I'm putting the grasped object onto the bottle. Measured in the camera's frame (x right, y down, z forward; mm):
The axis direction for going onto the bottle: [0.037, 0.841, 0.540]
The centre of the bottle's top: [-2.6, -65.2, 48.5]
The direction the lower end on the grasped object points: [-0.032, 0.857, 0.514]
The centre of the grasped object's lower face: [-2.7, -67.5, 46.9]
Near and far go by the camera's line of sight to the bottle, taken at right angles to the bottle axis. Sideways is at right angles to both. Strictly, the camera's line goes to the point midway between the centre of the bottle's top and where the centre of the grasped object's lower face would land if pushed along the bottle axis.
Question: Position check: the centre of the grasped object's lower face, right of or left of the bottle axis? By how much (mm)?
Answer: 0.0 mm

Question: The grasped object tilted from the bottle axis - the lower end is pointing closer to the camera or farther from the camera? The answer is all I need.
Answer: closer

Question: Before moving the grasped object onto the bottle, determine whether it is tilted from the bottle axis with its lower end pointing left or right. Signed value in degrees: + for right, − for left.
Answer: -4.0
